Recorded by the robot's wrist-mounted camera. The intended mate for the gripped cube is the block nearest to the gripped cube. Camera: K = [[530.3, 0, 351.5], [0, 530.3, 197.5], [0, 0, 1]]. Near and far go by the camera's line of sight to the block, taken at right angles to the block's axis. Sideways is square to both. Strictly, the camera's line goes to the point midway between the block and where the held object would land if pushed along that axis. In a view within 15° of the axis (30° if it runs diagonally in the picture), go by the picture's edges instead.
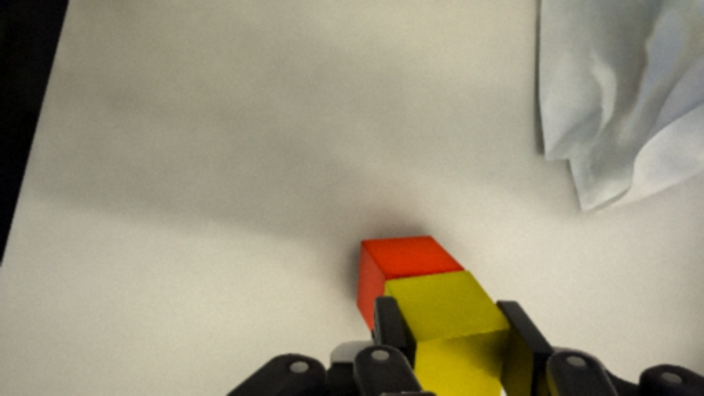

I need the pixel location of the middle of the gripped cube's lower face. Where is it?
(423, 311)
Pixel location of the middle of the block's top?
(423, 310)
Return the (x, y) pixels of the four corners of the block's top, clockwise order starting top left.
(386, 276), (467, 268), (457, 341), (380, 352)
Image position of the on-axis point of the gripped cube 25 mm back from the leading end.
(453, 363)
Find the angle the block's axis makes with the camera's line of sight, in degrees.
40.0°
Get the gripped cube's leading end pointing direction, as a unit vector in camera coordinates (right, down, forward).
[-0.24, -0.43, 0.87]
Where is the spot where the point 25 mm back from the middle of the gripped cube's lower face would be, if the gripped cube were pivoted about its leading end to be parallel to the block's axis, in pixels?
(458, 356)
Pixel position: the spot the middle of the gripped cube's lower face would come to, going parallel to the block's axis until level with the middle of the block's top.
(419, 305)
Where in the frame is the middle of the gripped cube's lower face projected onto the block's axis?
(428, 316)
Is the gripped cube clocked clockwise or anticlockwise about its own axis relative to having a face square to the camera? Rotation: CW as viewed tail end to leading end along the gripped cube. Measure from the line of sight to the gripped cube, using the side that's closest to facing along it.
Clockwise
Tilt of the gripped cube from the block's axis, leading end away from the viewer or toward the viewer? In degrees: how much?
Toward, 3.4°
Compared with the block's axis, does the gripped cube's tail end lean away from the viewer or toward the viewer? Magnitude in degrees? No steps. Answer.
Away, 3.4°
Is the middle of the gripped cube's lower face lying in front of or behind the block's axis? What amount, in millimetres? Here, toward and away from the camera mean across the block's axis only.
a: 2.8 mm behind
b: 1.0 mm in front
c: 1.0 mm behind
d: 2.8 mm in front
d
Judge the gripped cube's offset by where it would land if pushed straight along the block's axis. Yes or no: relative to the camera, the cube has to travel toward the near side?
No
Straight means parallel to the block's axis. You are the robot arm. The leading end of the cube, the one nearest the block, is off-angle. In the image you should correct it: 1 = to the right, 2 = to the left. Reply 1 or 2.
2
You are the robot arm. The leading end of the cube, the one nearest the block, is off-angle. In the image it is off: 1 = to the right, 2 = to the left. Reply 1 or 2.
1
